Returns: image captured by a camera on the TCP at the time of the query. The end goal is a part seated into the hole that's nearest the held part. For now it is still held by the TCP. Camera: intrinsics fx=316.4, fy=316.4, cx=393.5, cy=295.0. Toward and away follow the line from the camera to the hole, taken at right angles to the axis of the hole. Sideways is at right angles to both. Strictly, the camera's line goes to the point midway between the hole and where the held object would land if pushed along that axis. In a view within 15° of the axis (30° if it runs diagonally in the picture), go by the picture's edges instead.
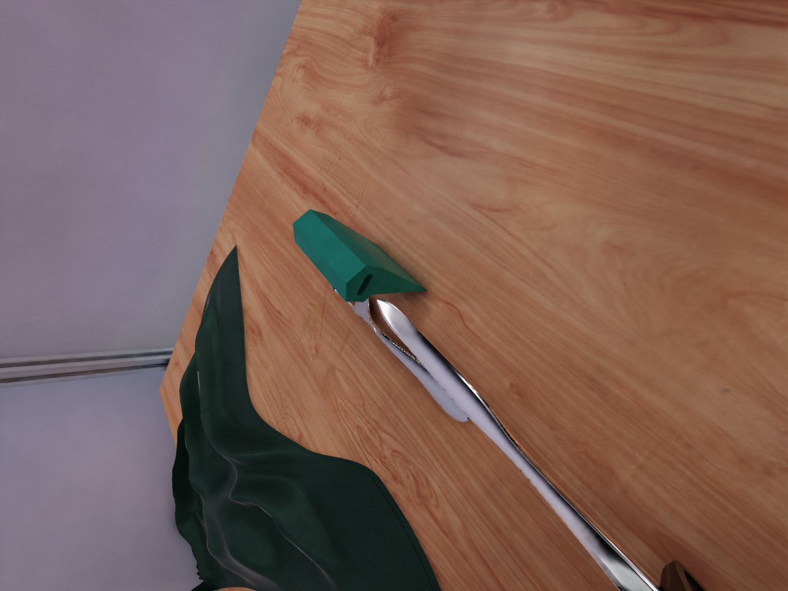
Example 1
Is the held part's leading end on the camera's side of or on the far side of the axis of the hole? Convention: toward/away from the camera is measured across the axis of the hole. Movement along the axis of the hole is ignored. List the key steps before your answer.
Leading end at (377, 300), hole at (364, 285)
Gap along the axis ≈ 9.9 mm
Pushed straight in, it lands at (367, 289)
Its miss has a component of 5.1 px away from the camera
Scale that way ≈ 1.05 px/mm
Offset = 5.1 / 1.05 = 4.9 mm
Answer: Far side
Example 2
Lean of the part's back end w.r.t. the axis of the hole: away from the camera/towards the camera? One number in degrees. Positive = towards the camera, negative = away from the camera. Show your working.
If it were straight, the part would be seen about 58° from end-on
It's seen about 58° from end-on
Its back end leans 58 - 58 = 0°
Answer: 0
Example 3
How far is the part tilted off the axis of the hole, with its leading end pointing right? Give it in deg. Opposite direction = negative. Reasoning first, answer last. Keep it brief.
Leading end at (377, 300)
50 mm back along its center line: (438, 367)
If it were straight, that would be at (440, 366)
The difference has a component of 2.0 px left
At about 2.15 px/mm, that's 2.0 / 2.15 = 0.9 mm
Its back end leans asin(0.9 / 50) = 1° that way, so its leading end points right
Answer: +1
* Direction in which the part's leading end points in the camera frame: [-0.59, -0.62, 0.51]
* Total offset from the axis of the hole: 4.8 mm
